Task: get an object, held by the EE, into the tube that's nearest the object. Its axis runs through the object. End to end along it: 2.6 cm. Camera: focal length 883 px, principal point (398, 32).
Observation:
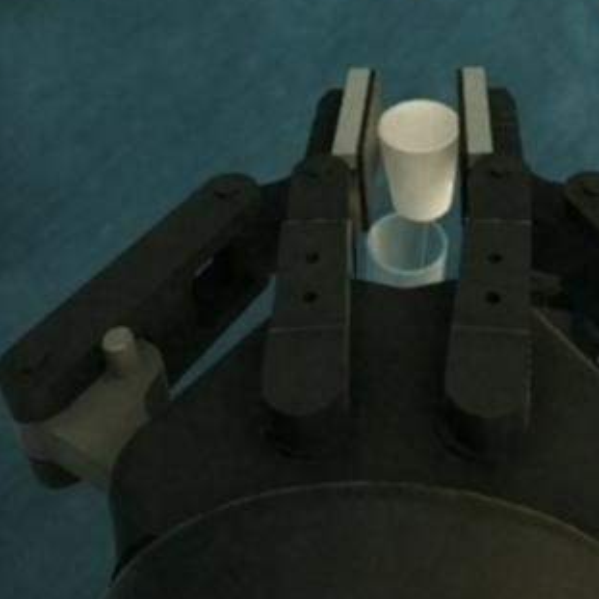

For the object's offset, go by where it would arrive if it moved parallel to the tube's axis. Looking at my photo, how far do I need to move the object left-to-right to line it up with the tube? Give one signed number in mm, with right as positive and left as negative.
-3 mm
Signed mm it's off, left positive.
-3 mm
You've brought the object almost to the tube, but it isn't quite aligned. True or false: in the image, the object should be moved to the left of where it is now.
True
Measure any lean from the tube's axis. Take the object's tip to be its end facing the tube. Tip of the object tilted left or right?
Right
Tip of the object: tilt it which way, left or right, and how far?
5° to the left
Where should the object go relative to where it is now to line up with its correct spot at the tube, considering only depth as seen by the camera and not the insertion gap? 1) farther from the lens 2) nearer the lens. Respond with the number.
2
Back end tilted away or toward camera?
away
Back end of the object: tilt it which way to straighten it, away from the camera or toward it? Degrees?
Toward the camera, 2°
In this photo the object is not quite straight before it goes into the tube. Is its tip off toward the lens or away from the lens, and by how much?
Toward the lens, 2°
